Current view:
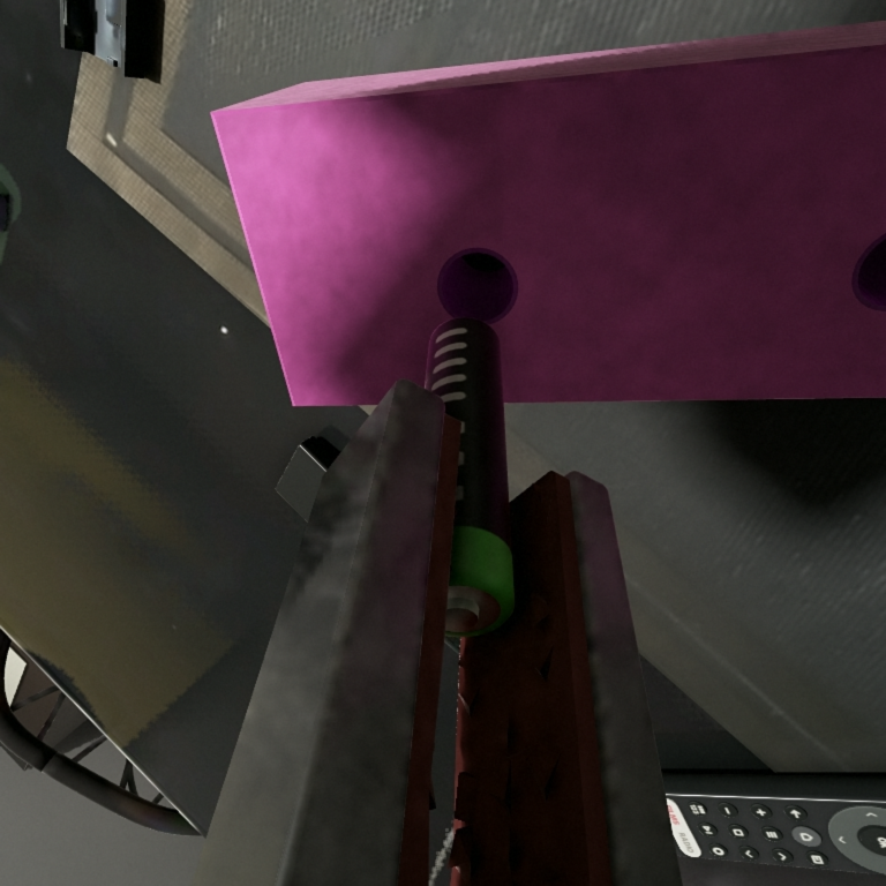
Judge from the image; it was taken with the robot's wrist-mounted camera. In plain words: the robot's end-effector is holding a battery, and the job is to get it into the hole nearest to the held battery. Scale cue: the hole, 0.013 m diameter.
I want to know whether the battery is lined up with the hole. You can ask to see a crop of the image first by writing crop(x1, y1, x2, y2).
crop(310, 130, 690, 510)
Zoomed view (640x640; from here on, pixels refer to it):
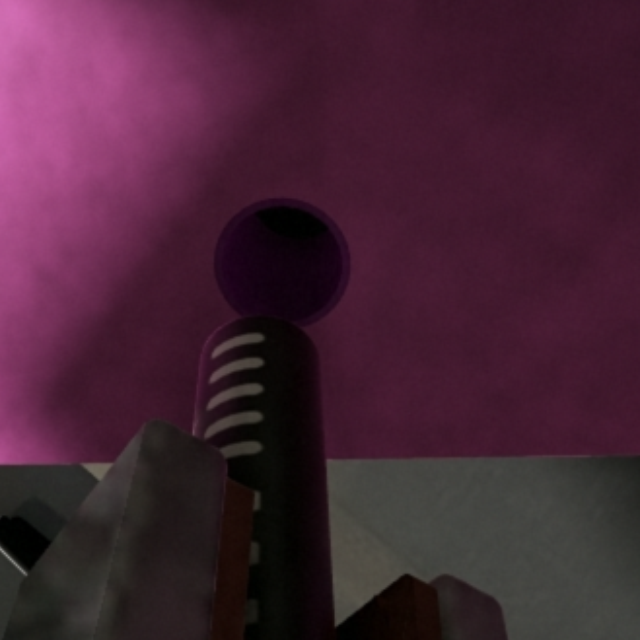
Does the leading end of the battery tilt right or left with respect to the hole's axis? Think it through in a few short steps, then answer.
Leading end at (260, 363)
20 mm back along its center line: (256, 520)
If it were straight, that would be at (231, 493)
The difference has a component of 30.7 px right
At about 14.29 px/mm, that's 30.7 / 14.29 = 2.1 mm
Its rear end leans asin(2.1 / 20) = 6° that way, so its leading end points left
Final answer: left
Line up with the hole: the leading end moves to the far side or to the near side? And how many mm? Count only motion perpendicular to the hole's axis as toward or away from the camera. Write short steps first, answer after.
Leading end at (260, 363), hole at (281, 266)
Gap along the axis ≈ 27.5 mm
Pushed straight in, it lands at (286, 247)
Its miss has a component of 19.1 px to the near side
Scale that way ≈ 8.98 px/mm
Offset = 19.1 / 8.98 = 2.1 mm
Final answer: far side, 2.1 mm
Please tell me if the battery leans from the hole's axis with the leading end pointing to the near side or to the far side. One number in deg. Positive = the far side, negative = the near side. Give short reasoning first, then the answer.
Leading end at (260, 363)
20 mm back along its center line: (256, 520)
If it were straight, that would be at (231, 493)
The difference has a component of 22.8 px to the far side
At about 11.7 px/mm, that's 22.8 / 11.7 = 1.9 mm
Its rear end leans asin(1.9 / 20) = 5° that way, so its leading end points to the near side
Final answer: -5
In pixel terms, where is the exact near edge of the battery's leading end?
(272, 311)
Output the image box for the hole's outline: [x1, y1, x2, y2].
[222, 206, 342, 322]
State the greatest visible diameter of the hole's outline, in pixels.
120 px
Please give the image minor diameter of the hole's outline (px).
115 px
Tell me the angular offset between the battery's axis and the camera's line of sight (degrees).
33 deg
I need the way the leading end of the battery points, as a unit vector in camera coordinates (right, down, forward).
[0.04, -0.67, 0.74]
